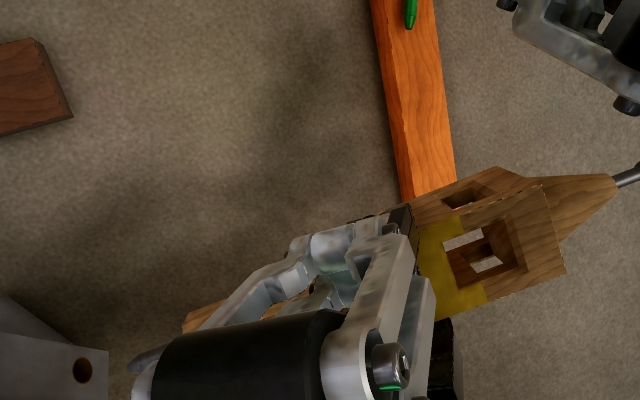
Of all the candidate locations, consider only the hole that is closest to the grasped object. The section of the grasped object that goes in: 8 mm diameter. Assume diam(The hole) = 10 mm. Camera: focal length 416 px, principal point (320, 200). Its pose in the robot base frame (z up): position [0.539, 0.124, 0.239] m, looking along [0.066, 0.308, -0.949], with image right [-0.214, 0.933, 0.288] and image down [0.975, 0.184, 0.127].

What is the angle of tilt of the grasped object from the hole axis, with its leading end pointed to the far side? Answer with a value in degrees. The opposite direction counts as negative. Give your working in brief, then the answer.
If it were straight, the grasped object would be seen about 53° from end-on
It's seen about 56° from end-on
Its back end leans 56 - 53 = 3° to the far side, so its leading end points to the near side
Final answer: -3
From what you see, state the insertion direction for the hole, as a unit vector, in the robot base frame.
[0.56, -0.75, -0.35]
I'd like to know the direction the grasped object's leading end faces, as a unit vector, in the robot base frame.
[0.57, -0.77, -0.30]
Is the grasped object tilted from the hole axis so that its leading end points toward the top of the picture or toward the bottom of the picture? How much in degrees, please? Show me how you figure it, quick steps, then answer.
Leading end at (129, 368)
50 mm back along its center line: (242, 324)
If it were straight, that would be at (241, 328)
The difference has a component of 3.3 px toward the top of the picture
At about 2.65 px/mm, that's 3.3 / 2.65 = 1.2 mm
Its back end leans asin(1.2 / 50) = 1° that way, so its leading end points toward the bottom of the picture
Final answer: 1 deg down
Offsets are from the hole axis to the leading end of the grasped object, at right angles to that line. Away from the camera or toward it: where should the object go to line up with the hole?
Away from it
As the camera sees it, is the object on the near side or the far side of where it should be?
the near side
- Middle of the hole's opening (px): (82, 370)
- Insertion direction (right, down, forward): [-0.92, 0.36, 0.14]
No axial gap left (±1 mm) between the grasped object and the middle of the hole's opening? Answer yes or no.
No
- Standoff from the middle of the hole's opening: 23.9 mm
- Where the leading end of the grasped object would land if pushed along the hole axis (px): (78, 385)
